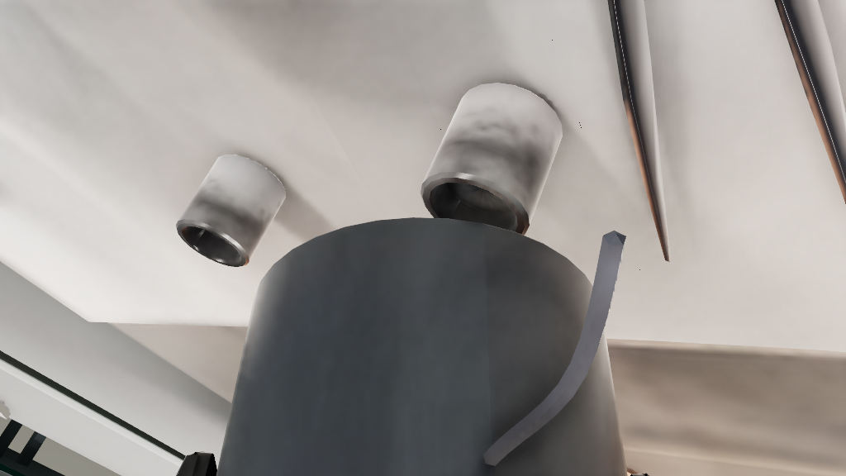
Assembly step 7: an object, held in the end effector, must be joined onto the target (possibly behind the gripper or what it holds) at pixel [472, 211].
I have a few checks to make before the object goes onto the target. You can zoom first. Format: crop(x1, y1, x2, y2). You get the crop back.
crop(270, 16, 730, 476)
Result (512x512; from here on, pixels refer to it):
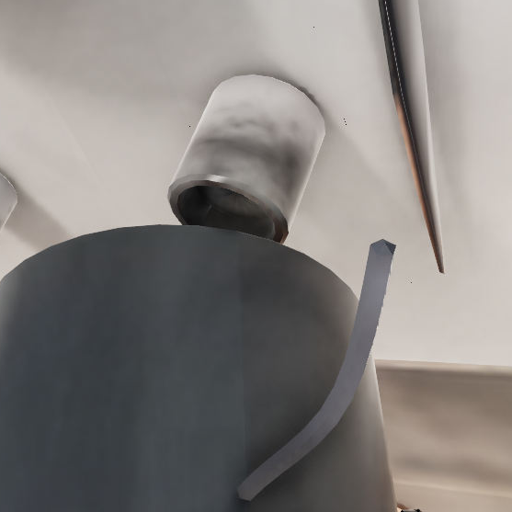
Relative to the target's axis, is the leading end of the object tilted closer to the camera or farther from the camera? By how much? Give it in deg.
11 degrees farther
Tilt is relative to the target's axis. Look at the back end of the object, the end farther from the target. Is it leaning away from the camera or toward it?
Toward it
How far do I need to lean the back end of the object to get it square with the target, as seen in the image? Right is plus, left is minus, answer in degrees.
-18°
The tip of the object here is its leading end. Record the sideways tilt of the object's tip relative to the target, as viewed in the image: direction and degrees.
Left, 18°
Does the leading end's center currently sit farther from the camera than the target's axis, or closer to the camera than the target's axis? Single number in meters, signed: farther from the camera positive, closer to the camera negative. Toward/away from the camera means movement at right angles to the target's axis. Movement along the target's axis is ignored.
0.007
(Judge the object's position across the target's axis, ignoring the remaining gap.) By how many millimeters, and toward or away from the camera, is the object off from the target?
7 mm away from the camera.
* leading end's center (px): [174, 343]
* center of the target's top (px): [225, 218]
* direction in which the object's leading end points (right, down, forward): [0.03, -0.79, 0.61]
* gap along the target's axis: 0.017 m
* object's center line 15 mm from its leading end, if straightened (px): [132, 443]
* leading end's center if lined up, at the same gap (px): [181, 322]
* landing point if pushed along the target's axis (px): [216, 242]
